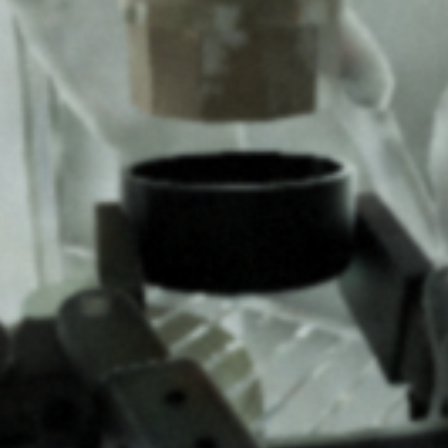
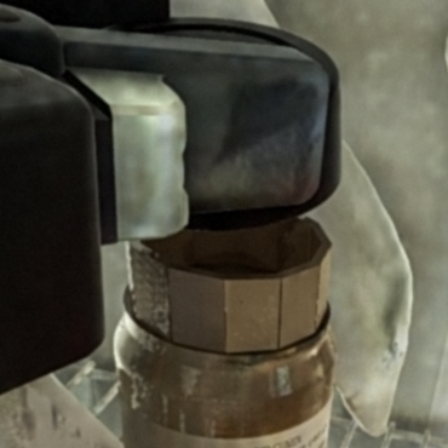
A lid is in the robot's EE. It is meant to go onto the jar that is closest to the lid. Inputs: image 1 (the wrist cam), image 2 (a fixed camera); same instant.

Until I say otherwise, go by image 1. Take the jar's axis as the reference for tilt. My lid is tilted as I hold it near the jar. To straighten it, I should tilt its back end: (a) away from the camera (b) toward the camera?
a
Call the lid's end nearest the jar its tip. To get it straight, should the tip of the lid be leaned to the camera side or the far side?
Lean it 10.6° to the camera side.
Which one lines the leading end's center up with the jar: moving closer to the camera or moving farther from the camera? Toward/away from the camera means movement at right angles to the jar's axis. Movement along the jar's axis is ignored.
farther
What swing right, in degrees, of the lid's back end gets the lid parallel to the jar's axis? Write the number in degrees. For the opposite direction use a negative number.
-0.5
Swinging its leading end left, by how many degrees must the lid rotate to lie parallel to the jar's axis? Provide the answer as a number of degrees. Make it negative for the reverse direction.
-0.5
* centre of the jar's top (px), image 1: (235, 94)
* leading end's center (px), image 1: (236, 167)
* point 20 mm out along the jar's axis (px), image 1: (236, 195)
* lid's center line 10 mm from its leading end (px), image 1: (237, 219)
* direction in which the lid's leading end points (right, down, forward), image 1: [-0.04, -0.99, -0.15]
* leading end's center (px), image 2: (220, 167)
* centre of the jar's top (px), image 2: (231, 231)
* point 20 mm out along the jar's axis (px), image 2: (232, 129)
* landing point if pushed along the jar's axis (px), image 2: (220, 234)
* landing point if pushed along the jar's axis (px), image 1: (235, 98)
